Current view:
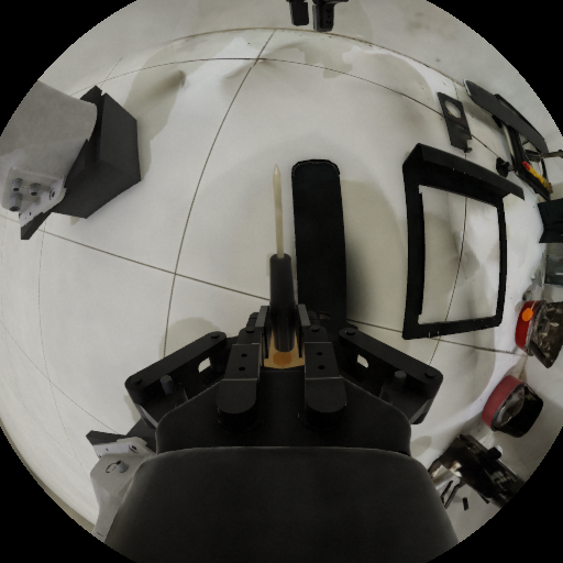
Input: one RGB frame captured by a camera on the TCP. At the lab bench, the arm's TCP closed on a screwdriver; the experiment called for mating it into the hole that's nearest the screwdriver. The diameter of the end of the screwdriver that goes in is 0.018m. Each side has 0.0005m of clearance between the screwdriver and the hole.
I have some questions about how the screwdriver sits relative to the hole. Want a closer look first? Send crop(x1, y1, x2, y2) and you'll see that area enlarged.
crop(210, 260, 340, 390)
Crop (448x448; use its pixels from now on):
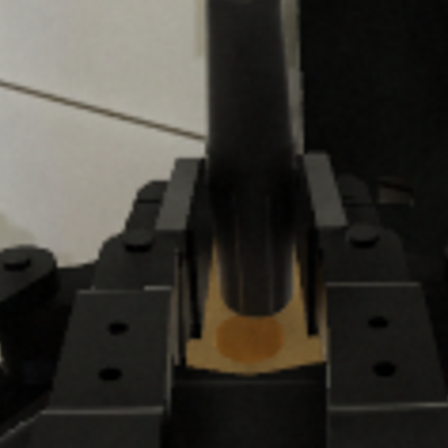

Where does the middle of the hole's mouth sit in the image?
[249, 337]

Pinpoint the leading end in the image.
[257, 296]

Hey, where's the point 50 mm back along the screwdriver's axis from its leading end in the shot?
[249, 134]

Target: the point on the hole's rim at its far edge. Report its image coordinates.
[248, 313]

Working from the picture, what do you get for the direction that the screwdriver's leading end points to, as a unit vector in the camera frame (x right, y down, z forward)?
[0.04, 0.83, 0.55]

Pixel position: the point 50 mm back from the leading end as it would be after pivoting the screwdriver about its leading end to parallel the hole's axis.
[249, 116]

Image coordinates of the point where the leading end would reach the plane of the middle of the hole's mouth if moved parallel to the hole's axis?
[259, 354]

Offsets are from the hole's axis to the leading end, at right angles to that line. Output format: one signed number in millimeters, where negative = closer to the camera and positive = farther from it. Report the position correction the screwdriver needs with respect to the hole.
6.3

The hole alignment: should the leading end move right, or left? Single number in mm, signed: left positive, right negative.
+2.4

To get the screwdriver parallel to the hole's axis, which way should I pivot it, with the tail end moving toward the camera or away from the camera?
Away
